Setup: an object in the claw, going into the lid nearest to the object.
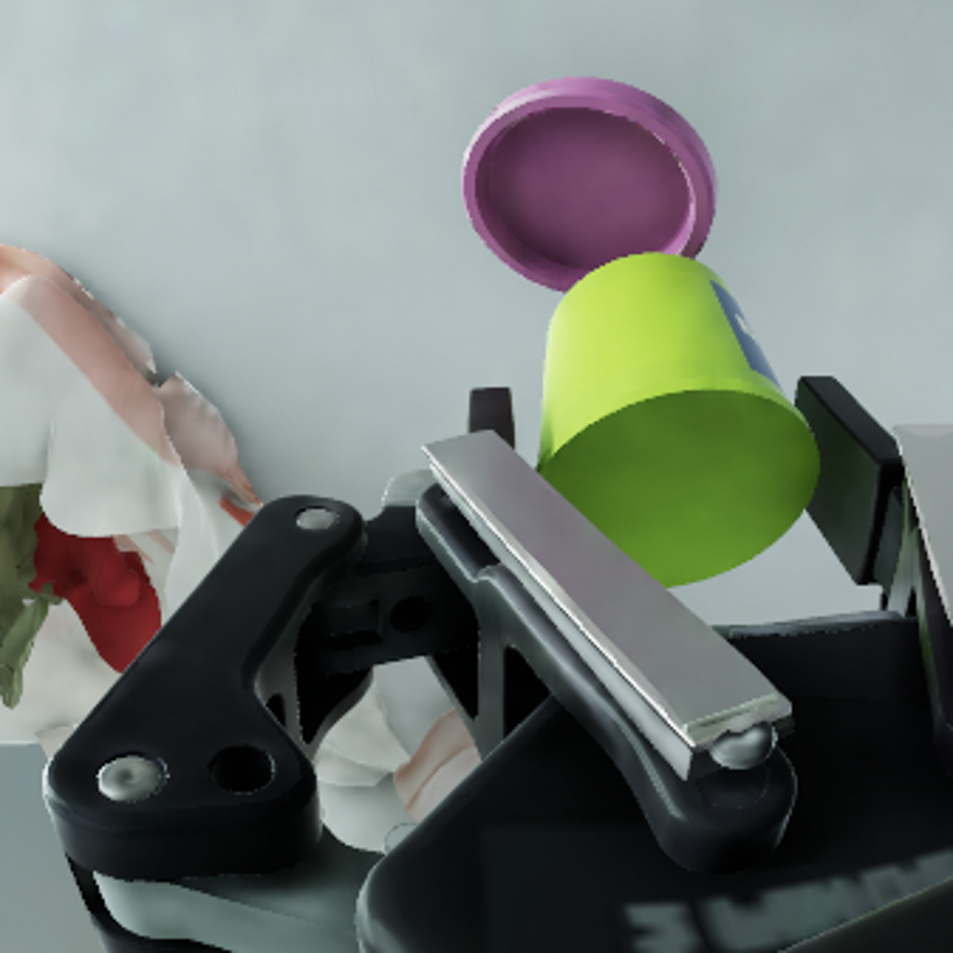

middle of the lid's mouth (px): x=581, y=202
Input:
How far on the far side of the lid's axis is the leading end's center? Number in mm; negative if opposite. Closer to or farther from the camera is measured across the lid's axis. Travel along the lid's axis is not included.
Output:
+18.1
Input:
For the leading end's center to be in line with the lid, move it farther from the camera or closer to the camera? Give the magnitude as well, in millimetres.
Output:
18.1 mm closer
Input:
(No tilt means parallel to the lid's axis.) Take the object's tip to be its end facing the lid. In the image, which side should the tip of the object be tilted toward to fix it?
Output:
Right
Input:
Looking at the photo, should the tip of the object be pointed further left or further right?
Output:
It should be pointed further right.
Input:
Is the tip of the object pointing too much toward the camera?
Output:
No
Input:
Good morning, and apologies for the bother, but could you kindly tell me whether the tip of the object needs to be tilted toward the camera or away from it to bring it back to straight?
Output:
Toward
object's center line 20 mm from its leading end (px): x=659, y=391
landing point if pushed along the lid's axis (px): x=649, y=303
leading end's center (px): x=641, y=328
